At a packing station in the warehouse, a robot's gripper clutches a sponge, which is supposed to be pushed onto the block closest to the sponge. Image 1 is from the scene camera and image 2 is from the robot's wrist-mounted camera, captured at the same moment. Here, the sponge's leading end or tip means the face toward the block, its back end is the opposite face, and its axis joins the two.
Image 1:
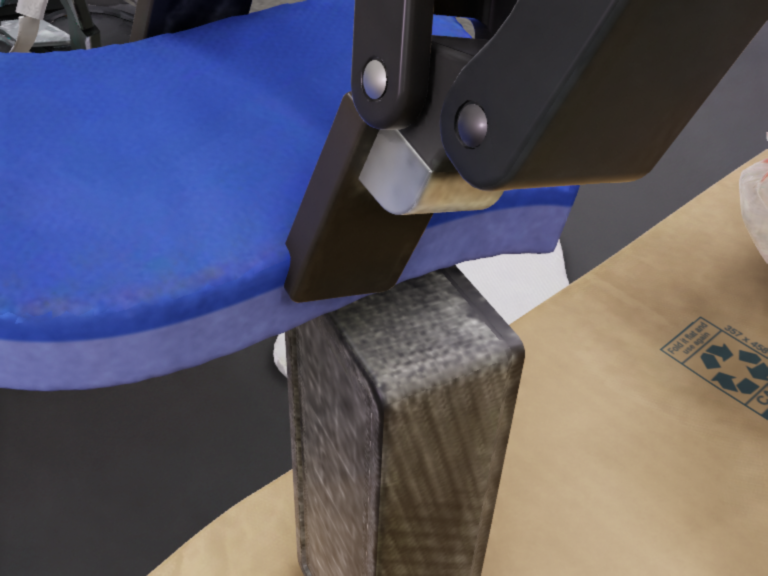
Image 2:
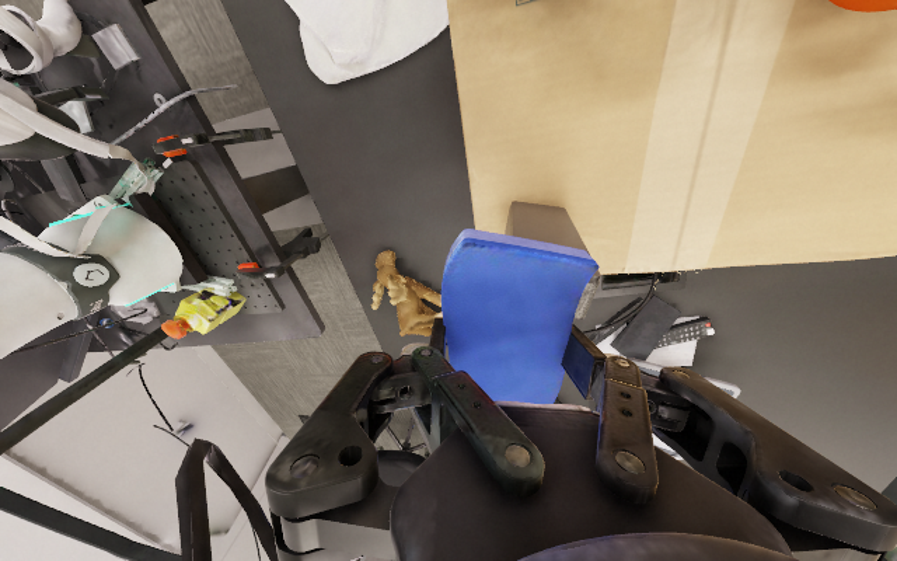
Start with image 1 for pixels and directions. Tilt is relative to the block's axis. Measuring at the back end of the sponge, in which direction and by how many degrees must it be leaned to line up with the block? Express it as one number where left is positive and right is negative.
+7°

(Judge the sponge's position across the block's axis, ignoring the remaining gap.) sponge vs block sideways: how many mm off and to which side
28.3 mm, left

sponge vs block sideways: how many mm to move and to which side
28.3 mm, right

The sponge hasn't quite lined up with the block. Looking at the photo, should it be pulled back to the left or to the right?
It should be pulled back to the right.

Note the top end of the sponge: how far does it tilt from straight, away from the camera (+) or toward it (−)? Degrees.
-5°

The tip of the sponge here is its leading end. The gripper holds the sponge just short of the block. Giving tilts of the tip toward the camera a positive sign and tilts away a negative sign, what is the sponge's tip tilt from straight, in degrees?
-5°

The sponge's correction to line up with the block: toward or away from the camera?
Toward

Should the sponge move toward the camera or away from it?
toward

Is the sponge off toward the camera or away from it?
away
